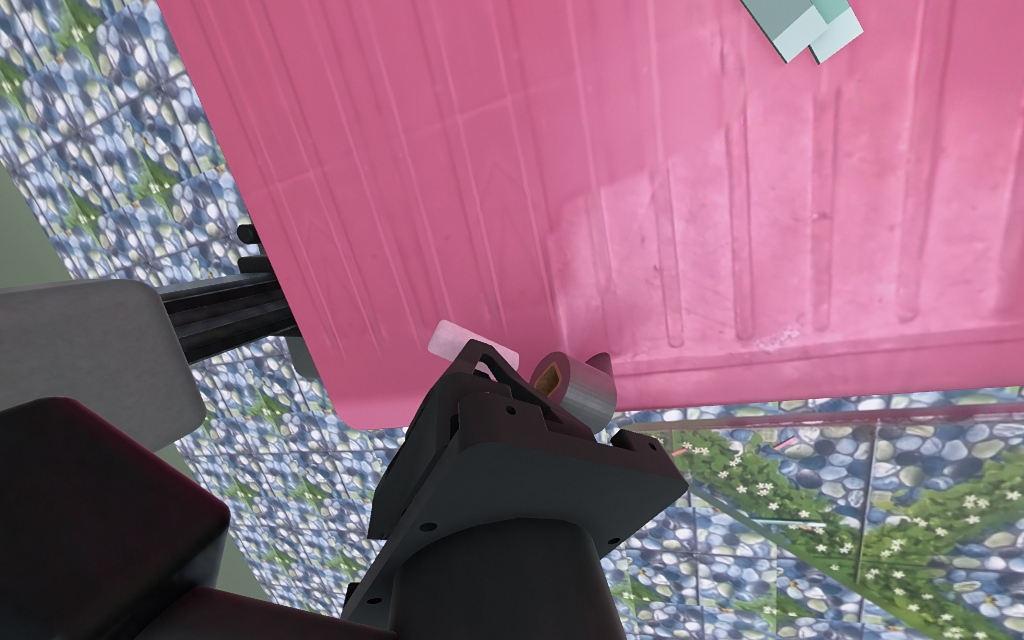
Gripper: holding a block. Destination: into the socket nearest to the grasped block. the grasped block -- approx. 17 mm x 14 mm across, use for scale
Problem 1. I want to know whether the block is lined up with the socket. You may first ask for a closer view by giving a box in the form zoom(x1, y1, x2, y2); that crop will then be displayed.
zoom(390, 290, 580, 480)
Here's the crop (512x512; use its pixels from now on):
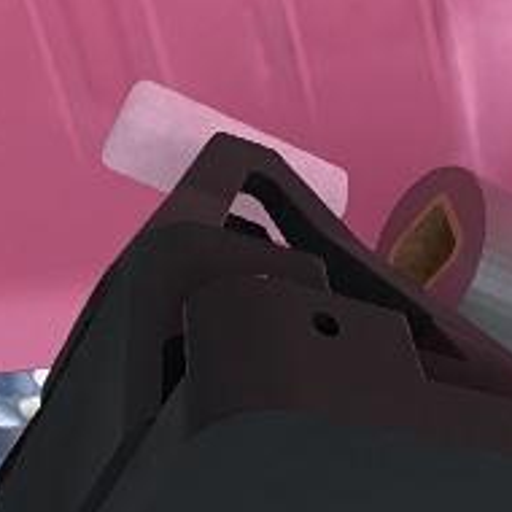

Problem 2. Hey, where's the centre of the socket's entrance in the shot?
(423, 251)

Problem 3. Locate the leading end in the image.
(332, 214)

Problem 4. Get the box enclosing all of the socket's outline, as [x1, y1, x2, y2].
[391, 198, 458, 306]

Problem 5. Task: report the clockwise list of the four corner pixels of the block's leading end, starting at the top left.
(351, 170), (349, 211), (313, 258), (317, 216)

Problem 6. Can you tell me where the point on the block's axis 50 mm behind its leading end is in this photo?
(117, 118)

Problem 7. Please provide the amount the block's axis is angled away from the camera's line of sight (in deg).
73°

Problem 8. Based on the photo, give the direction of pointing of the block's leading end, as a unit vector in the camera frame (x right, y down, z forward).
[0.88, 0.43, 0.22]

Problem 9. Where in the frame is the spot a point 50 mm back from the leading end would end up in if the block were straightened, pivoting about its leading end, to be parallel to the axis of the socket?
(120, 122)

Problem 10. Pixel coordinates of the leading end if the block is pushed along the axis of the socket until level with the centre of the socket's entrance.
(410, 247)

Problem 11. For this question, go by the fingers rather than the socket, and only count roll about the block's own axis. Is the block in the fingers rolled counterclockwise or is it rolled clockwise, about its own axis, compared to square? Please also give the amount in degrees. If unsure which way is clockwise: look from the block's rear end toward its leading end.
clockwise, 7°

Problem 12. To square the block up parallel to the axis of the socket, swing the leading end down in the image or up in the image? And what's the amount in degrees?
up, 1°

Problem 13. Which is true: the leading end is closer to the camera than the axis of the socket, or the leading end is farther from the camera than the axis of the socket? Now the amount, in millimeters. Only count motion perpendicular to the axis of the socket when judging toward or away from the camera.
farther, 5 mm

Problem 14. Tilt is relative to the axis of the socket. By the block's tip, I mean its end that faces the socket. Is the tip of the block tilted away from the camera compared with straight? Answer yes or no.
no

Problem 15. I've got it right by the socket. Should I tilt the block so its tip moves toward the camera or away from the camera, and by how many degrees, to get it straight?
Tip away from the camera, 9°

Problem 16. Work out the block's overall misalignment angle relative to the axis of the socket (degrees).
9°
